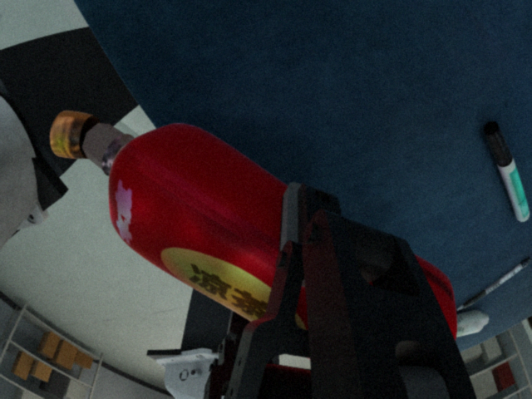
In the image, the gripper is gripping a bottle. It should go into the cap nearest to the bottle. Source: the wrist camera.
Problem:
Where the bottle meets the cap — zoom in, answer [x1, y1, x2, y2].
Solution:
[60, 50, 230, 220]
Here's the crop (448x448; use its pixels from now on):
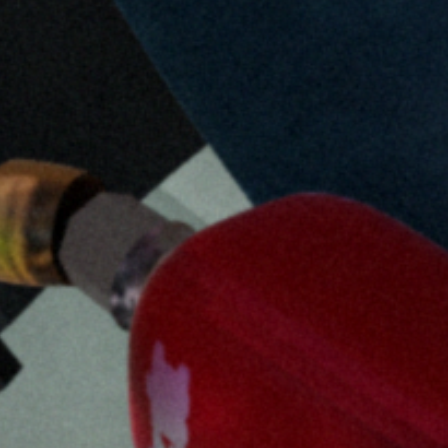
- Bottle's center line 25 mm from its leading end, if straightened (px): (190, 252)

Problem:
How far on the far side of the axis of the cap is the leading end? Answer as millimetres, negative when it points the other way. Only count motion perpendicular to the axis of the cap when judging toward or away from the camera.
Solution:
-0.7
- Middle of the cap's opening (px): (81, 229)
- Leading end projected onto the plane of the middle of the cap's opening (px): (79, 235)
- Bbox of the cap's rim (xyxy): [52, 175, 107, 283]
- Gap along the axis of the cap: 6.3 mm

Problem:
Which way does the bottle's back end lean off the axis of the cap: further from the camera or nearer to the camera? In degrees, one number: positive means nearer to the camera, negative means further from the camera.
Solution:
17

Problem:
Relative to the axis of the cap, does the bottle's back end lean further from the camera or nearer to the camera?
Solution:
Nearer
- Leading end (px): (99, 238)

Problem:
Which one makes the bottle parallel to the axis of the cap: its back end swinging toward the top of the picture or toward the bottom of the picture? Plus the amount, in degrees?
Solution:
Up, 18°

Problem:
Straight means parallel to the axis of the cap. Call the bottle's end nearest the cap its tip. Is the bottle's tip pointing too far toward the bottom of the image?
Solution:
No
